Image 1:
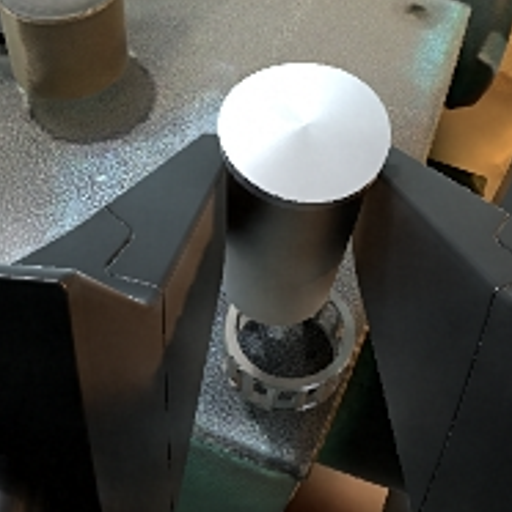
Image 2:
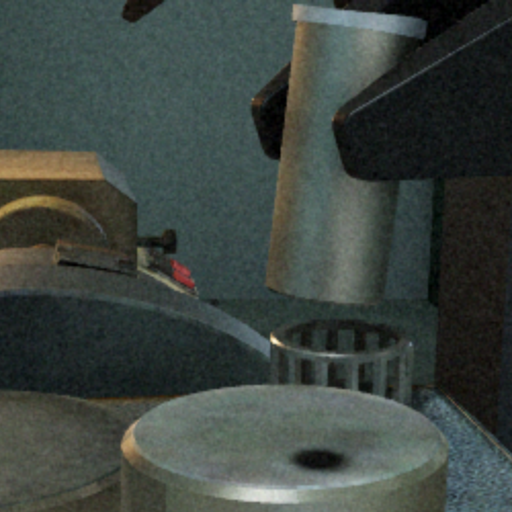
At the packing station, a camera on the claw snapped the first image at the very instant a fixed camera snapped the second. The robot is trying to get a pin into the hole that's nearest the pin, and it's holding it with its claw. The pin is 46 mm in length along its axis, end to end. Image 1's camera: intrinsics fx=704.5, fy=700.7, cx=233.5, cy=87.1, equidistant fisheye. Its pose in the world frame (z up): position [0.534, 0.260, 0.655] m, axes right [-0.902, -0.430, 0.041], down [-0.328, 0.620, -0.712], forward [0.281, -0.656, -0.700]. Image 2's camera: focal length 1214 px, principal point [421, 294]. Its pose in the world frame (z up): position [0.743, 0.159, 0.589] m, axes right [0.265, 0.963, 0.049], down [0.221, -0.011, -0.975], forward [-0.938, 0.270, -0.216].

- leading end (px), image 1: [277, 276]
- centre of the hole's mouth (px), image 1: [290, 328]
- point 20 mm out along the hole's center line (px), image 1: [303, 275]
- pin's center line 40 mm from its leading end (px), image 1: [300, 151]
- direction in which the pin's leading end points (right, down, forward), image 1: [-0.03, 0.64, 0.77]
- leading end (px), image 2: [324, 294]
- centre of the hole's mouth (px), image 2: [342, 335]
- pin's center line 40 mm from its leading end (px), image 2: [355, 49]
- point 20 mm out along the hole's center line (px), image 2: [346, 221]
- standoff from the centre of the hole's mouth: 8.7 mm
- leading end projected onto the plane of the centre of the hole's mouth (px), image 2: [322, 344]
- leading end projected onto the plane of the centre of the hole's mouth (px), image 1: [272, 298]

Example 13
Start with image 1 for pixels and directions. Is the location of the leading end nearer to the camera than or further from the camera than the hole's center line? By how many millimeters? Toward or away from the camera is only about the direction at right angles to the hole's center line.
further, 5.5 mm

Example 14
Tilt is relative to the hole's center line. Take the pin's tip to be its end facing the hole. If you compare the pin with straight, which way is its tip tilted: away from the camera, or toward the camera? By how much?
Away from the camera, 6 degrees

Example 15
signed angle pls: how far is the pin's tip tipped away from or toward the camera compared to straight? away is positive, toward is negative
+6°

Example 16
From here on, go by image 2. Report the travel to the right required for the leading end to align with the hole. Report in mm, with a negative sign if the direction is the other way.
3.2

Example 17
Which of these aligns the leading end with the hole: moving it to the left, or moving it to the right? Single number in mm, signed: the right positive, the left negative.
3.2
